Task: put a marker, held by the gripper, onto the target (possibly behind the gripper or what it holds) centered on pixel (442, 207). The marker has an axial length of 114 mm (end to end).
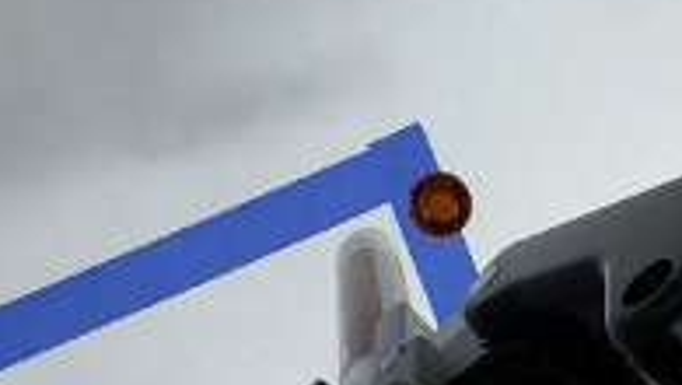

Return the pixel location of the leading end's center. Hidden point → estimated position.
(368, 259)

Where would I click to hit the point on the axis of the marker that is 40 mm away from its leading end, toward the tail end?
(375, 314)

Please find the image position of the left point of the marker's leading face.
(336, 259)

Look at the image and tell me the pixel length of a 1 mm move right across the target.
3.4

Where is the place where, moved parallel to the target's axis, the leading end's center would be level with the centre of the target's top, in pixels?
(367, 255)

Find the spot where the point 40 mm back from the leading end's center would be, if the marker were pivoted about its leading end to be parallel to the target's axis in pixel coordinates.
(374, 289)

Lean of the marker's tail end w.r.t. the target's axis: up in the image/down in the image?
down

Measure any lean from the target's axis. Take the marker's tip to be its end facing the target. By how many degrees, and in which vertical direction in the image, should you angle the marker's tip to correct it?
8° down

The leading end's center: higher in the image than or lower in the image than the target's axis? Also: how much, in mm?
lower, 13.2 mm

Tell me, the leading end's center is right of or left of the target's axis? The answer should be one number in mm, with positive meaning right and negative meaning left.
-21.9

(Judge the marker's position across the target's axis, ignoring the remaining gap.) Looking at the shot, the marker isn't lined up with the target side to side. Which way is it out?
Left
